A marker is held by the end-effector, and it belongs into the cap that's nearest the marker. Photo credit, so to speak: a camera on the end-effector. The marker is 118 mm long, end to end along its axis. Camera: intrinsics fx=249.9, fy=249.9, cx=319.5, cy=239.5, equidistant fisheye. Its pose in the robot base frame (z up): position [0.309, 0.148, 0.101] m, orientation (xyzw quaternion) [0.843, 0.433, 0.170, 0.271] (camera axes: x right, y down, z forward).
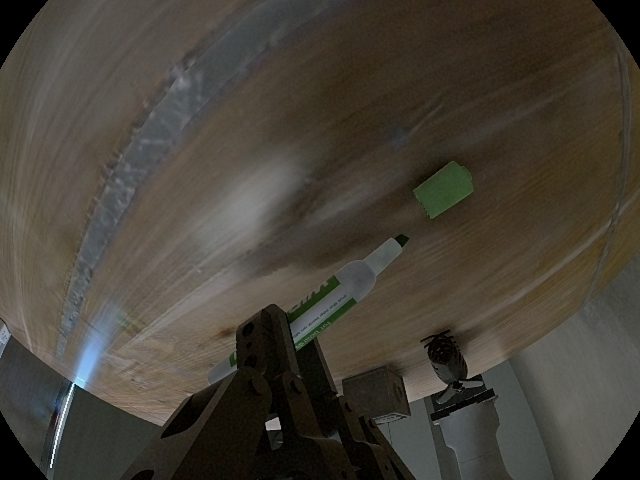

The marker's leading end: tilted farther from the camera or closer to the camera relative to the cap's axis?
farther

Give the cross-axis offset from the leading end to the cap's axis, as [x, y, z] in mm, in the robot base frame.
[-3.8, -0.4, -7.9]

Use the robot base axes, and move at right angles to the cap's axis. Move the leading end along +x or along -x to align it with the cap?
-x

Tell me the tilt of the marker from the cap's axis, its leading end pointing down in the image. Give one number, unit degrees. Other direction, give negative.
-7.5

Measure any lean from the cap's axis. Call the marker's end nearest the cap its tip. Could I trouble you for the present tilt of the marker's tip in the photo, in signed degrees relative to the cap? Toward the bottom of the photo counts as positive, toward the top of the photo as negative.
-7.5°

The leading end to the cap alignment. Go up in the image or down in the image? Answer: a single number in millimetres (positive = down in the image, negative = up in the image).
-8
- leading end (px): (408, 235)
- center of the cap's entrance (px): (422, 205)
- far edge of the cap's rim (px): (421, 205)
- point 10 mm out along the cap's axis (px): (404, 217)
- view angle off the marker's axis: 74.0°
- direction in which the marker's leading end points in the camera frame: [0.77, -0.64, 0.00]
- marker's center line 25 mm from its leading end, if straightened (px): (363, 265)
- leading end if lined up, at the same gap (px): (399, 221)
